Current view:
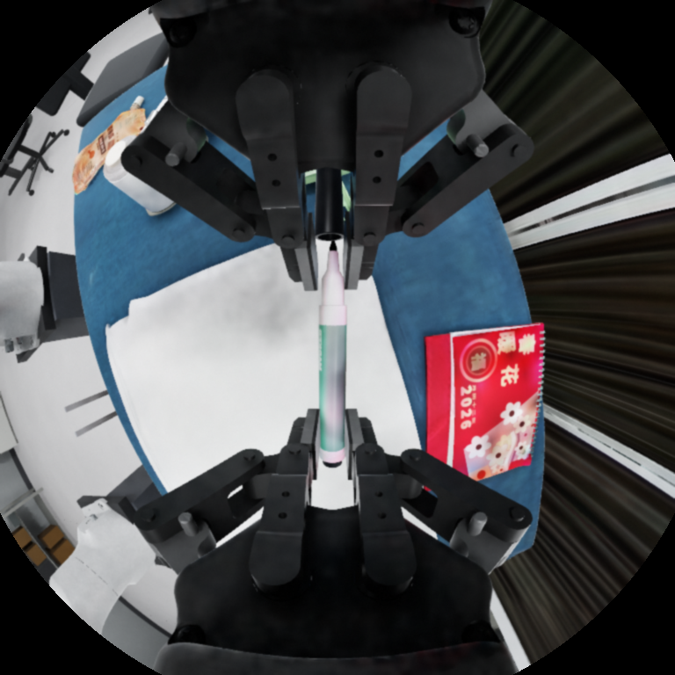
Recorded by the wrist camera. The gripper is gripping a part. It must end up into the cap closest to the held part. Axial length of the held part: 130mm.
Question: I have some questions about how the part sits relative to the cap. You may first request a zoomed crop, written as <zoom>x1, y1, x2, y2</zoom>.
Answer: <zoom>290, 190, 390, 290</zoom>
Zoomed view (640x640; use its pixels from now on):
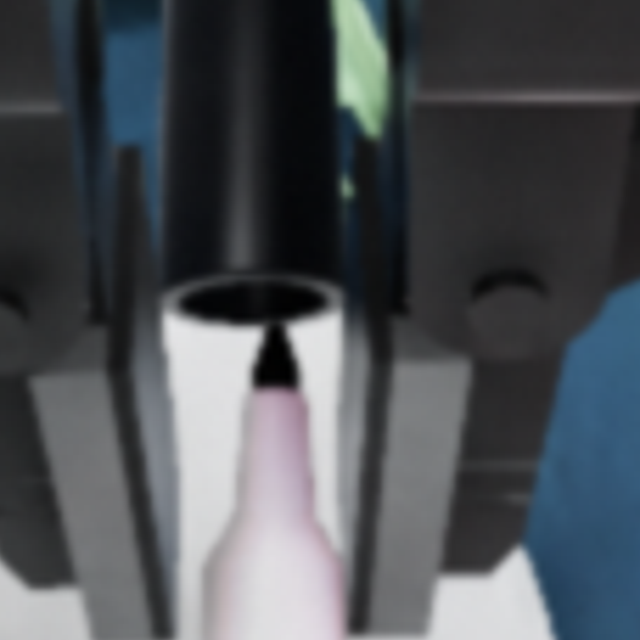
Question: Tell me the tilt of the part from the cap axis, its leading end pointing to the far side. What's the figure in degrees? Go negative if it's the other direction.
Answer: -3
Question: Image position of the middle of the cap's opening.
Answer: (253, 303)
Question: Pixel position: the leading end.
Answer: (276, 325)
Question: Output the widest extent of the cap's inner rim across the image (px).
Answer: 151
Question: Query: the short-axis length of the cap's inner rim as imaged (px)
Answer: 43
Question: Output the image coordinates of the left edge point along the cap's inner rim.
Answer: (177, 305)
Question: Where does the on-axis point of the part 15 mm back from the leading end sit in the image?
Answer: (274, 503)
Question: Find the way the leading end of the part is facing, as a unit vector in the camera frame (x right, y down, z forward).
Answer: [0.01, -0.99, -0.14]
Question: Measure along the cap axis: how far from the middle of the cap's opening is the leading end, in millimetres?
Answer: 2.0 mm
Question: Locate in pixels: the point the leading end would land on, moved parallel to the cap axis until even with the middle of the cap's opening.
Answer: (275, 302)
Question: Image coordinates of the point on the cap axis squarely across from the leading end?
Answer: (253, 325)
